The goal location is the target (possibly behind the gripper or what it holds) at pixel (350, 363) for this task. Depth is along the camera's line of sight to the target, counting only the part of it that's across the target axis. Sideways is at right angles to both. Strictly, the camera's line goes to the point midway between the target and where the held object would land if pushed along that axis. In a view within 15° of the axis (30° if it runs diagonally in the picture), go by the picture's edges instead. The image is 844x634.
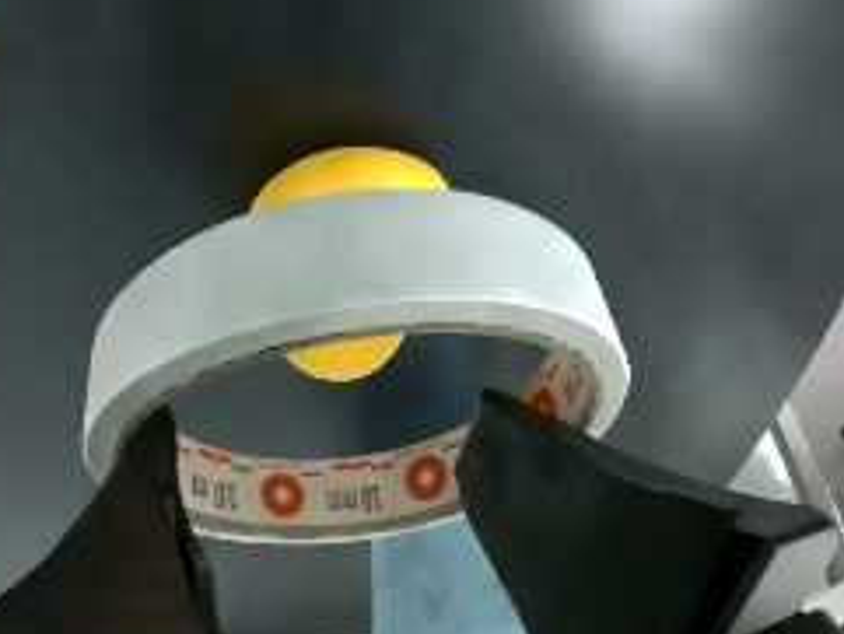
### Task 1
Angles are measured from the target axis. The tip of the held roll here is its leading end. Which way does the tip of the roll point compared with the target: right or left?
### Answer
Right
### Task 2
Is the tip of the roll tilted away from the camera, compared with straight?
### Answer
No
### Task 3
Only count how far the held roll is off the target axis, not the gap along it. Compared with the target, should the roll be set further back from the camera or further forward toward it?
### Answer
Further back
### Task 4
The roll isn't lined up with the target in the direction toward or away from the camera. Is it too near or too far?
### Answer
Too near
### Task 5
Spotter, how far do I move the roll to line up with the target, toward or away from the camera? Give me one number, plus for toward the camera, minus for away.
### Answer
-6 mm
